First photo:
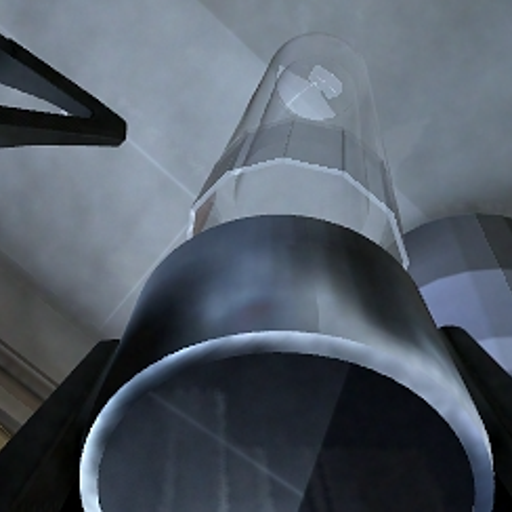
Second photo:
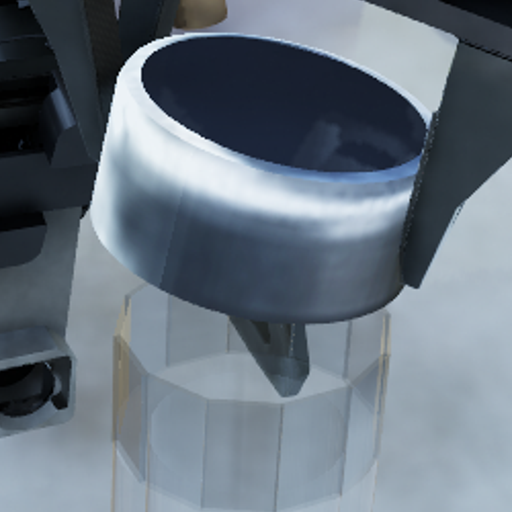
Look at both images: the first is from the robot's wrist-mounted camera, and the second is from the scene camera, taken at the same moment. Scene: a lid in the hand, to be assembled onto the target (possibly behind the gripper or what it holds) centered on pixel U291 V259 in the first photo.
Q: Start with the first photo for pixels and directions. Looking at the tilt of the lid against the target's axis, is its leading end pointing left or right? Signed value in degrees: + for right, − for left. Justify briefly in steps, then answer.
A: Leading end at [279, 349]
30 mm back along its center line: [283, 498]
If it were straight, that would be at [256, 506]
The difference has a component of 25.6 px right
At about 6.41 px/mm, that's 25.6 / 6.41 = 4.0 mm
Its tail end leans asin(4.0 / 30) = 8° that way, so its leading end points left
Answer: -8
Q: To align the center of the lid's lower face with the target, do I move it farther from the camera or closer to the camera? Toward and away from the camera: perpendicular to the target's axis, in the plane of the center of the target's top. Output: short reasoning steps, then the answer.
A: The first photo: leading end at [279, 349], target at [291, 259]
The second photo: leading end at [253, 233], target at [255, 324]
Let g be the gap along the axis, d the offset away from the first photo's camera, and s the offset to the right in the first photo
s ≈ 0.5 mm
In the first photo it looks 19.1 mm out along the axis: 0.63 g + 0.77 d = 19.1
In the second photo it looks 18.6 mm out along the axis: 0.83 g - 0.49 d - 0.26 s = 18.6
Solving: g = 25.1 mm, d = 4.3 mm
Answer: Closer
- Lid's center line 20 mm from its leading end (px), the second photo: [275, 148]
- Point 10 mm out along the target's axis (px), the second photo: [258, 284]
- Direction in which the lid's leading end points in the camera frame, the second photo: [-0.27, 0.88, 0.38]
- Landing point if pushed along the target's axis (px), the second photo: [247, 334]
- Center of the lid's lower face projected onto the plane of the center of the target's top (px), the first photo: [291, 272]
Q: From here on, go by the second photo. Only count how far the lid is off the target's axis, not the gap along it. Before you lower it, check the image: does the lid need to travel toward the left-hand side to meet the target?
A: No
